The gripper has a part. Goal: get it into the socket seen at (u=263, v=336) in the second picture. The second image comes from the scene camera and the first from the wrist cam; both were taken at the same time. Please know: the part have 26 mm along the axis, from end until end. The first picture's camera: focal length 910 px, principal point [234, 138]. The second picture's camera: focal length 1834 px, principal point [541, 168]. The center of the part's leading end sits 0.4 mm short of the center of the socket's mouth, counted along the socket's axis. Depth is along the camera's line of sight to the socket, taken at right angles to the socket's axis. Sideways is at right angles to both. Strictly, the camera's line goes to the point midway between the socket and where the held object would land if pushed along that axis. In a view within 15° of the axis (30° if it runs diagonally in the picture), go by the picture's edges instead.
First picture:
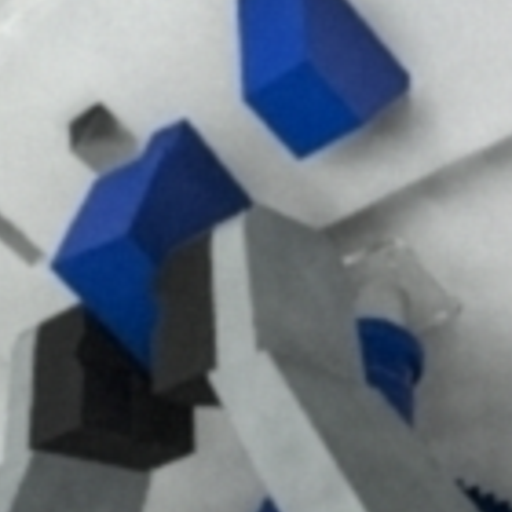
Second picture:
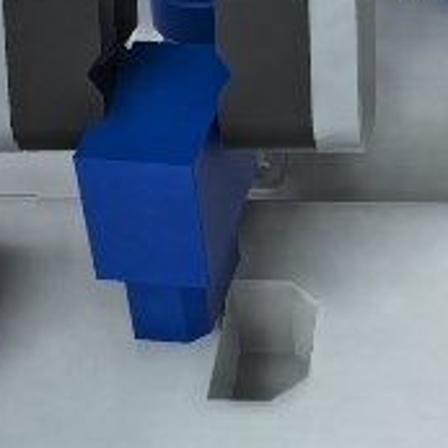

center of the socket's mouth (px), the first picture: [125, 164]
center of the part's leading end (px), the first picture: [198, 172]
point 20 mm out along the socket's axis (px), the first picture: [72, 262]
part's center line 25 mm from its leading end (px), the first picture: [146, 304]
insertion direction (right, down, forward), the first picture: [0.23, -0.59, 0.78]
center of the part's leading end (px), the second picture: [191, 291]
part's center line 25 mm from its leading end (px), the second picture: [163, 109]
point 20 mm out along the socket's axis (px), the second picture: [248, 193]
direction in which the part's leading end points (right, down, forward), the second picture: [0.00, 0.79, 0.61]
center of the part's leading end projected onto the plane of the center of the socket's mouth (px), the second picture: [191, 294]
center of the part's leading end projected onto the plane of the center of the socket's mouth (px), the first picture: [199, 170]
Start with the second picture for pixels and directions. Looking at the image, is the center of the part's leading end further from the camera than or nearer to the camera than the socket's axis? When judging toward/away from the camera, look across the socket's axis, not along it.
further
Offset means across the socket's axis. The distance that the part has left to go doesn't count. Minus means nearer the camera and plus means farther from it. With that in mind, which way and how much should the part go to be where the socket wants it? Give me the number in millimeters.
-8.3 mm
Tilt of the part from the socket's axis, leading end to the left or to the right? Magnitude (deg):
right, 1 degree
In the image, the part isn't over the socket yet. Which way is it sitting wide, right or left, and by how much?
Left, 7.1 mm
